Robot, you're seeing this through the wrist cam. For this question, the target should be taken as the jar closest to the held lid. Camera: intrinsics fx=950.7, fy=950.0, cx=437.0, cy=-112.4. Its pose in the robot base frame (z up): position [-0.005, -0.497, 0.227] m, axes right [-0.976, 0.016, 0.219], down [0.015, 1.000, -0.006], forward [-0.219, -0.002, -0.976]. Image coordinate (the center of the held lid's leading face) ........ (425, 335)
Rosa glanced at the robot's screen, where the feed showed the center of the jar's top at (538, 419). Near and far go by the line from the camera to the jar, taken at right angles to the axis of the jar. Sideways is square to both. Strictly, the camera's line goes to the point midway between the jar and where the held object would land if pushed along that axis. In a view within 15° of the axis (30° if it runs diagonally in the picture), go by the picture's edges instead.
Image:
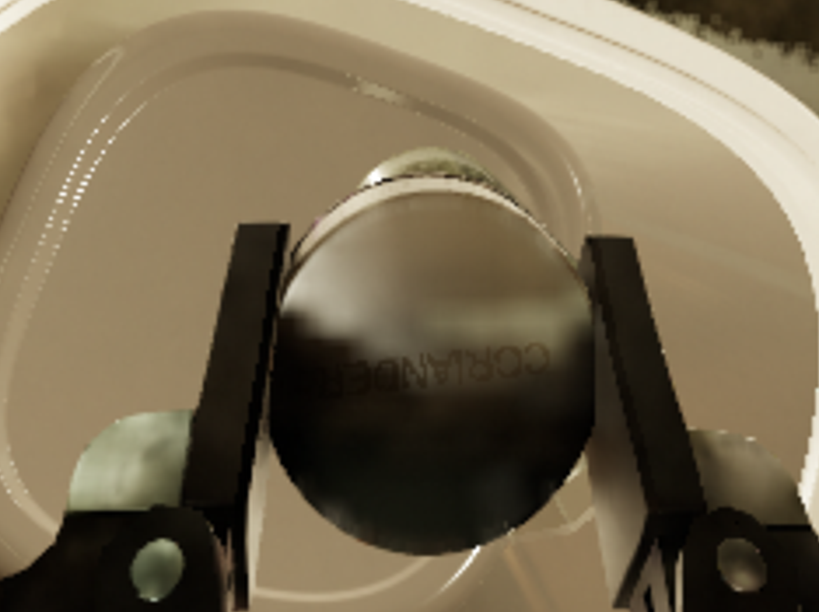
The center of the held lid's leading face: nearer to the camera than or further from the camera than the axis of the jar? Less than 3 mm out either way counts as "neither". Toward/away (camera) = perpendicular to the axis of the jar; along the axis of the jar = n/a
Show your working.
Leading end at (425, 335), jar at (538, 419)
Gap along the axis ≈ 7.6 mm
Pushed straight on, it lands at (415, 312)
Its miss has a component of 157.5 px nearer to the camera
Scale that way ≈ 6.29 px/mm
Offset = 157.5 / 6.29 = 25.0 mm
Answer: nearer

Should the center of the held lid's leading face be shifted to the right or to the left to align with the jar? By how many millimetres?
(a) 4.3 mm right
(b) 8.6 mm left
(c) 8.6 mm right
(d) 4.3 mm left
c

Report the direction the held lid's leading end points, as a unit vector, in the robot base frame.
[-0.14, 0.17, -0.98]

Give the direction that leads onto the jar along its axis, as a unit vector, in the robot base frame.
[0.00, 0.00, -1.00]

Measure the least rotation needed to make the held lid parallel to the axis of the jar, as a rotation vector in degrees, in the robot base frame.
[-10, -8, 0]

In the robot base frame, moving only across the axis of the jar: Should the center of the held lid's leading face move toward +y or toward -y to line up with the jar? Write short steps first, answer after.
Move to the right ≈ 8.6 mm, along [-0.89, -0.45, 0.00]
Move further from the camera ≈ 25.0 mm, along [-0.45, 0.89, 0.00]
y: 8.6 × -0.45 + 25.0 × 0.89 = 18.4 mm
Answer: +y

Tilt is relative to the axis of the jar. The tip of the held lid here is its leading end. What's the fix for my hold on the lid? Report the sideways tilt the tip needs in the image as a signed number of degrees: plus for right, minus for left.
-3°

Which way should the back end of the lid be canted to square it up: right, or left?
It should be canted right.

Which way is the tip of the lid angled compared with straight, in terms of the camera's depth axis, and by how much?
Away from the camera, 12°

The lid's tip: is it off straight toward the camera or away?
Away, by 12°.

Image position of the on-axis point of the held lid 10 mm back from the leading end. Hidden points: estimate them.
(430, 357)

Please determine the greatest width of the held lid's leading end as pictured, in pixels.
339

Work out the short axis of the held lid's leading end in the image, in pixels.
315

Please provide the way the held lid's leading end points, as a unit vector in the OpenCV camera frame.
[-0.08, 0.17, 0.98]

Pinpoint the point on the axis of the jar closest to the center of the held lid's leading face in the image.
(555, 447)

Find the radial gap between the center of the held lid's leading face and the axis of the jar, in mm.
26.5
